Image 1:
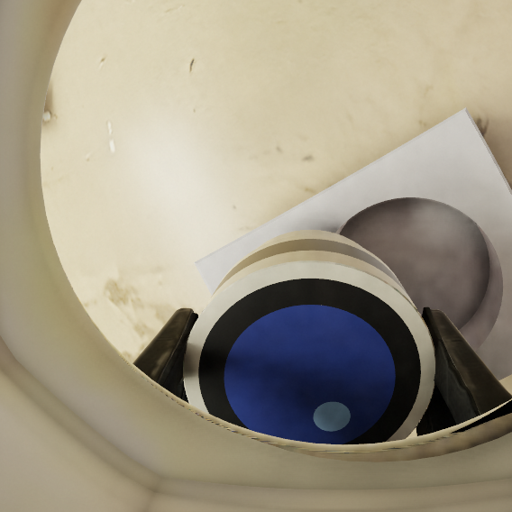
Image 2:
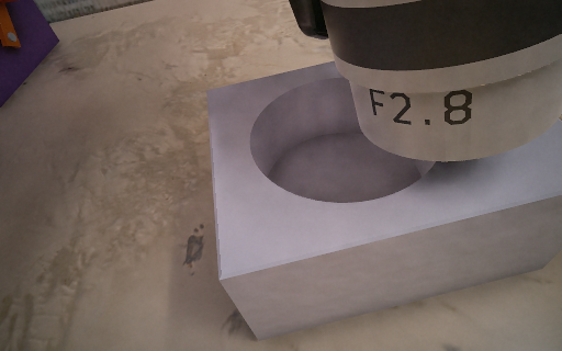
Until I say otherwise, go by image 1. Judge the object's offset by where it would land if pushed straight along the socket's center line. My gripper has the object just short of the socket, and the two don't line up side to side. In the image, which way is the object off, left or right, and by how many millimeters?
Left, 26 mm
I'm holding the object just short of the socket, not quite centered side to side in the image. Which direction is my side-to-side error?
Leftward.
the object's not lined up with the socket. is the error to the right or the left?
to the left
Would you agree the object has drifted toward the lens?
No
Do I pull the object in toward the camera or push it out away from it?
Pull it in toward the camera, 13 mm.
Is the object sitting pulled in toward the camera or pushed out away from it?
Pushed out away from the camera, 13 mm.
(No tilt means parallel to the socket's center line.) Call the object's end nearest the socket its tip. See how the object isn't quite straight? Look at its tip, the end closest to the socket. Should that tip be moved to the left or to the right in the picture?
Right
